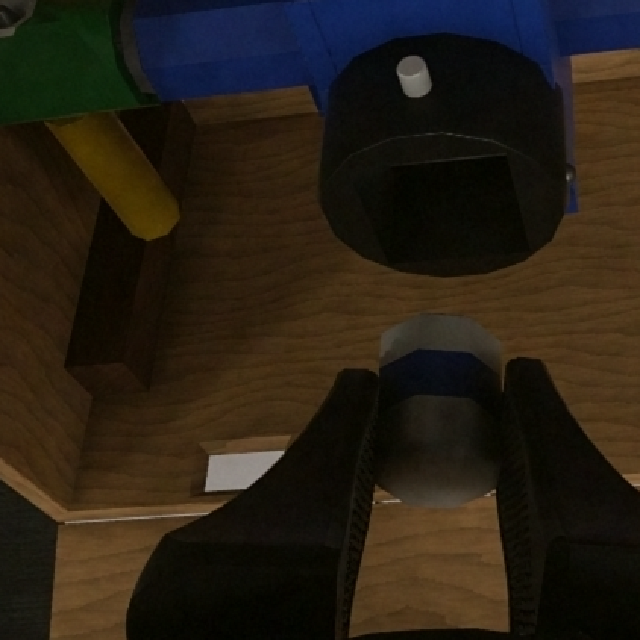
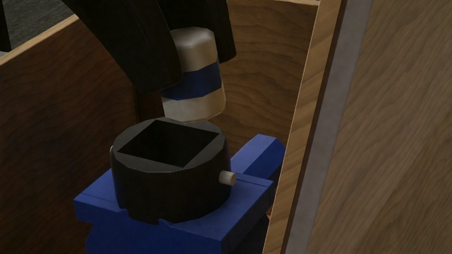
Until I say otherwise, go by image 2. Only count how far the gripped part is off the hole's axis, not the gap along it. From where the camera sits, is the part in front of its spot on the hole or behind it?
in front

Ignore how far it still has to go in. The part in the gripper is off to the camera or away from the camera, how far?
To the camera, 12.3 mm.

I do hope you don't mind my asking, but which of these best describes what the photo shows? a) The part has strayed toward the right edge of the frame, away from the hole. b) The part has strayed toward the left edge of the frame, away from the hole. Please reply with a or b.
a

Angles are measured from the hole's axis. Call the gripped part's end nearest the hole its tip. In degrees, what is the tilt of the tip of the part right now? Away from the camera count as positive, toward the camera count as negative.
-6.4°

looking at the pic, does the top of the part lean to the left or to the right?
left
